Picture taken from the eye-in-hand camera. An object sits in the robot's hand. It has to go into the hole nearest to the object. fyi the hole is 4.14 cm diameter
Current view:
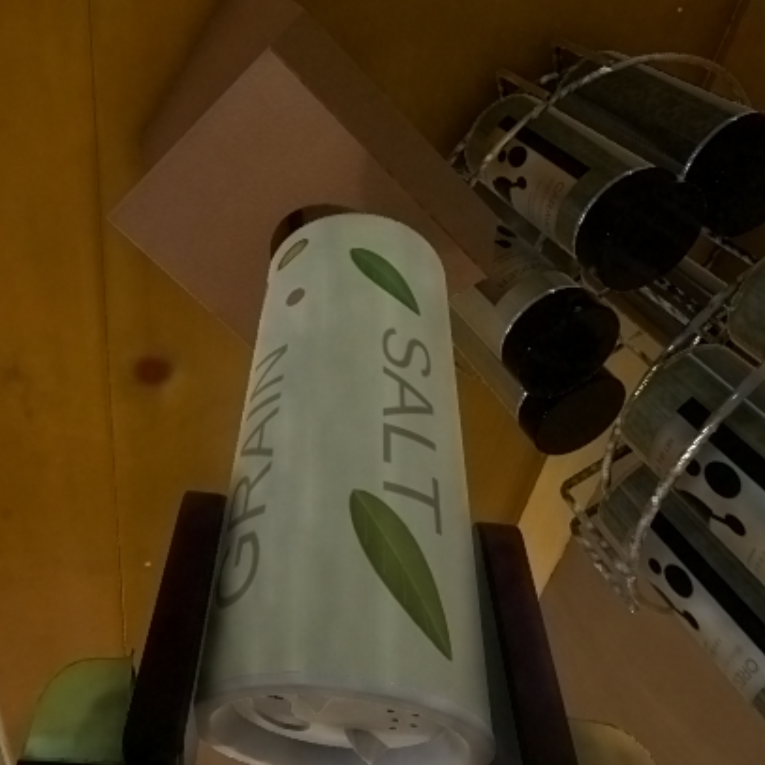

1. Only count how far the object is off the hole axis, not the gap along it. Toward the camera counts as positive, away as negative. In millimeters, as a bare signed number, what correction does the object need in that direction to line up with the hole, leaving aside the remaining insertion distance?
-27.0
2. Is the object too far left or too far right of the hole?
right
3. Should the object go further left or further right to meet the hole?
left
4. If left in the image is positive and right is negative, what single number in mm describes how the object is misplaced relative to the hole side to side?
-6.5 mm
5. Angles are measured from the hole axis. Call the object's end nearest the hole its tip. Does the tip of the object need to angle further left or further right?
Further right
